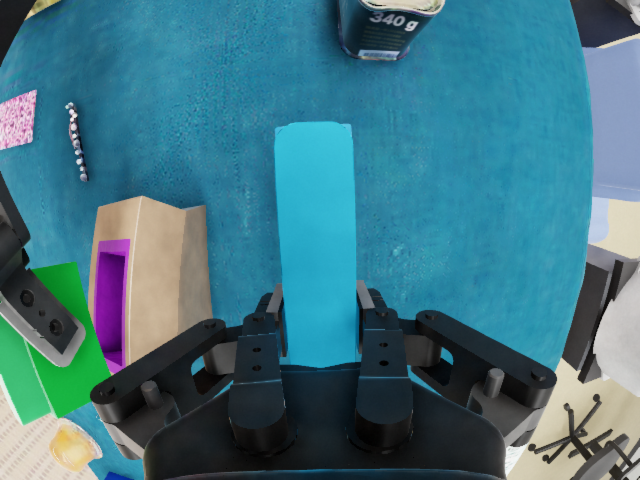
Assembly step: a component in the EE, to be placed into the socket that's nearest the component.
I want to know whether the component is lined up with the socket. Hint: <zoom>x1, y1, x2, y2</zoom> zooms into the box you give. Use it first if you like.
<zoom>0, 190, 290, 480</zoom>
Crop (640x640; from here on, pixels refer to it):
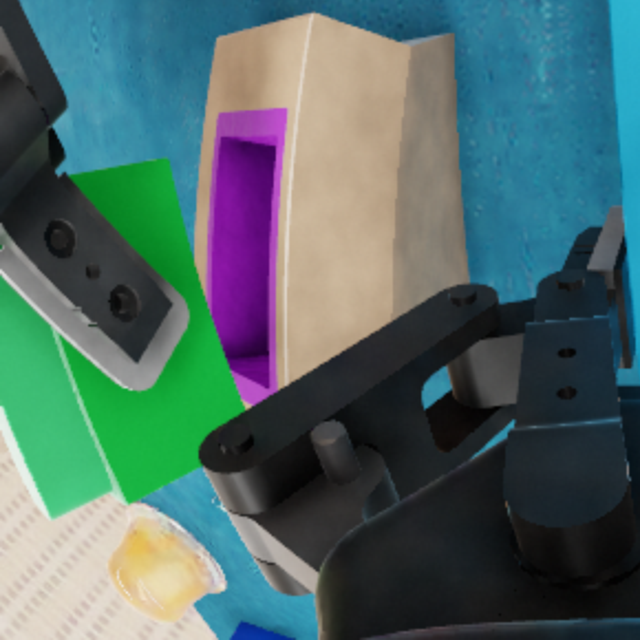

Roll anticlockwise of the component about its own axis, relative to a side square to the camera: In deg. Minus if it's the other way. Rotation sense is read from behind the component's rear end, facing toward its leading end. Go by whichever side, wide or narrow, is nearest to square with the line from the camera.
-5

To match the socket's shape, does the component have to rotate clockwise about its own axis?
yes

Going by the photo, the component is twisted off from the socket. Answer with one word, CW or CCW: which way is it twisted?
CCW

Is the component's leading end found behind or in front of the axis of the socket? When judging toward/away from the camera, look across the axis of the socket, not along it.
in front

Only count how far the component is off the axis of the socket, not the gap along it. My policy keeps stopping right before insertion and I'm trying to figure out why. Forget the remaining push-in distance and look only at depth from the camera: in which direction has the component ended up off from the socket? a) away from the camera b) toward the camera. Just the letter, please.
b

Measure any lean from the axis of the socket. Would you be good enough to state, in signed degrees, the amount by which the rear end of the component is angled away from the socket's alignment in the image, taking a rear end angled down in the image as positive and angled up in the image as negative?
+16°

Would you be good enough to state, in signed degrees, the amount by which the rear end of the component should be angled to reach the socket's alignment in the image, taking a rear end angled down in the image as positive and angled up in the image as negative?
-16°

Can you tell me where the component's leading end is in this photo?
(180, 303)

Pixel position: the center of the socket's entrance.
(238, 256)

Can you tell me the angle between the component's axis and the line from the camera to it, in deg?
68

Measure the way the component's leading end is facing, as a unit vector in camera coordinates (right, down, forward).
[0.32, -0.10, 0.94]

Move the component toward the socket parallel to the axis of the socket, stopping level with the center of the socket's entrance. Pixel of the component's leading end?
(281, 302)

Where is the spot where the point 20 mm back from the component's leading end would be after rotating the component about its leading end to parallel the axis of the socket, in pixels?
(102, 302)
